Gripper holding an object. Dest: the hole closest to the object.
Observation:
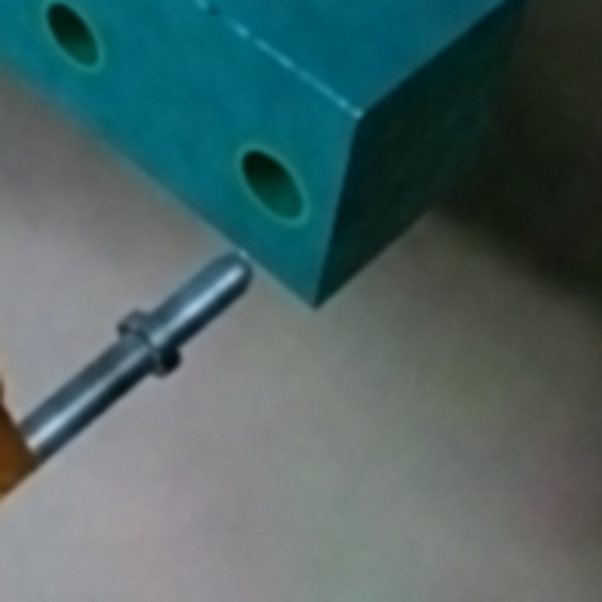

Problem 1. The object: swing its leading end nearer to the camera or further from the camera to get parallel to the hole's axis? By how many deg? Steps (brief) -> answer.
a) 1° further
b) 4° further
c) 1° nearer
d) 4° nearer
If it were straight, the object would be seen about 62° from end-on
It's seen about 66° from end-on
Its tail end leans 66 - 62 = 4° further from the camera, so its leading end points nearer to the camera
Answer: b

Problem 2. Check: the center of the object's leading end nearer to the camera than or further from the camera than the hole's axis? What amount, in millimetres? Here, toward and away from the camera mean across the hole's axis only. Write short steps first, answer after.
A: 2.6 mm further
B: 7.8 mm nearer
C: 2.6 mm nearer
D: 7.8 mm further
Leading end at [243, 265], hole at [272, 184]
Gap along the axis ≈ 14.9 mm
Pushed straight in, it lands at [305, 212]
Its miss has a component of 8.2 px nearer to the camera
Scale that way ≈ 3.15 px/mm
Offset = 8.2 / 3.15 = 2.6 mm
Answer: C

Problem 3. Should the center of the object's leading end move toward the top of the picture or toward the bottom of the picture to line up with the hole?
Up

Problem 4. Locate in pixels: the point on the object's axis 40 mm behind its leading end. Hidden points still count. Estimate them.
[51, 426]

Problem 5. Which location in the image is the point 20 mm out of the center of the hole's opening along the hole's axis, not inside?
[186, 254]

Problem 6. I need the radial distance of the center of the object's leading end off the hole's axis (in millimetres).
7.3 mm
